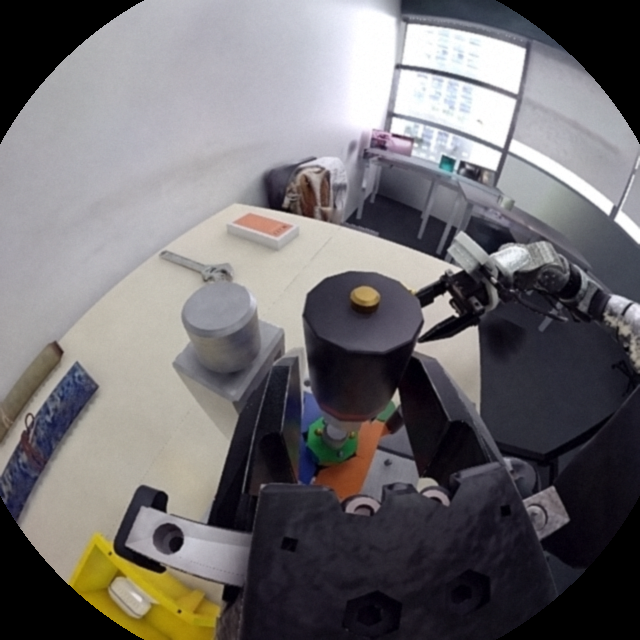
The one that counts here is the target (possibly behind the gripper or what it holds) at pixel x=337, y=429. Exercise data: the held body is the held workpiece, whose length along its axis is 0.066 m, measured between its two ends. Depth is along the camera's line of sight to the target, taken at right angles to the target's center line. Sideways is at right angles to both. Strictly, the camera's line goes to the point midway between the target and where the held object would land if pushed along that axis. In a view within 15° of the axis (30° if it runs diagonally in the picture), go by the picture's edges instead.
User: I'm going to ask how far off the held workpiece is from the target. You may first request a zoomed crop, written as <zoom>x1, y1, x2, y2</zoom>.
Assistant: <zoom>290, 360, 410, 480</zoom>
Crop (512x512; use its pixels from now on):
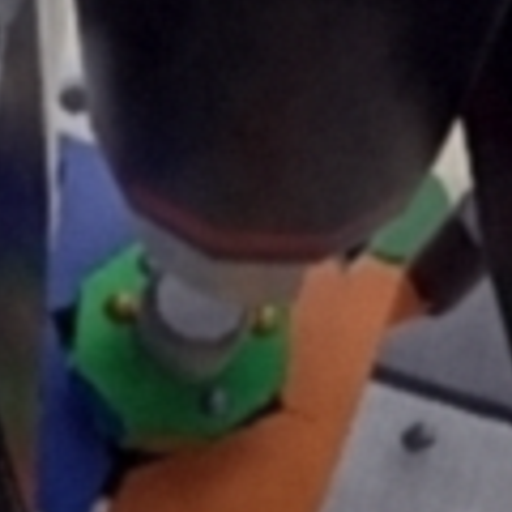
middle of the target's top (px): (200, 297)
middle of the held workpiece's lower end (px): (257, 179)
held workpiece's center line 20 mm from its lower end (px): (271, 90)
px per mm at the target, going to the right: 7.9
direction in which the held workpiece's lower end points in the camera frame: [0.03, 0.70, 0.72]
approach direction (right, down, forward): [-0.09, 0.68, 0.73]
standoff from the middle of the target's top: 23.4 mm
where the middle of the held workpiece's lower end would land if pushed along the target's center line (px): (222, 252)
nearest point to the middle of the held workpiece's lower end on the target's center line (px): (233, 231)
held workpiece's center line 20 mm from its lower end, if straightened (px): (296, 94)
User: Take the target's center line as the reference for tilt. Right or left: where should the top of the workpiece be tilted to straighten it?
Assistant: right
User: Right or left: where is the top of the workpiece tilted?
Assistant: left
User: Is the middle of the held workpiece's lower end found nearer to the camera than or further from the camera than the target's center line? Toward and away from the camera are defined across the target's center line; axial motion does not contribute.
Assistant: further
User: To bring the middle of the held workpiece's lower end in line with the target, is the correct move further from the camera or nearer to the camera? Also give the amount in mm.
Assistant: 7.0 mm nearer
